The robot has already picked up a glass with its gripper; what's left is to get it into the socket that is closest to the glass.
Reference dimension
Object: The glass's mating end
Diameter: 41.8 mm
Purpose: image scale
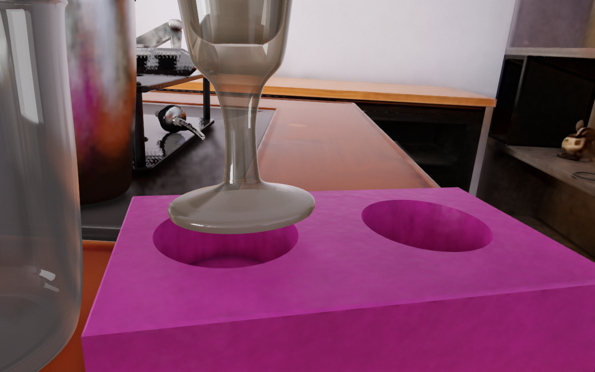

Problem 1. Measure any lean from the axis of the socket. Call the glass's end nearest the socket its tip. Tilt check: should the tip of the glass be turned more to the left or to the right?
left
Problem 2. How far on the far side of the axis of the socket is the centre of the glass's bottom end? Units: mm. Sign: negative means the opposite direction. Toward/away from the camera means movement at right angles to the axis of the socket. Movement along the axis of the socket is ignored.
-2
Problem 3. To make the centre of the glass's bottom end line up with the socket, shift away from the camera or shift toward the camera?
away
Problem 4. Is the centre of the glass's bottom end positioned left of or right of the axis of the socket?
right
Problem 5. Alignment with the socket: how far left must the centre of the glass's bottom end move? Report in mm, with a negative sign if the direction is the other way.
4
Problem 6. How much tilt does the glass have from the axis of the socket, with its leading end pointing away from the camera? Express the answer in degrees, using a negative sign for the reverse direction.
-4
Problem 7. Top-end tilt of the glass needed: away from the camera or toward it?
The top end needs tilting 4° toward the camera.
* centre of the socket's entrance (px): (227, 231)
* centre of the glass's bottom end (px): (243, 208)
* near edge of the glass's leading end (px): (244, 234)
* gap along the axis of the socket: 9 mm
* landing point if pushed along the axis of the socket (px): (242, 235)
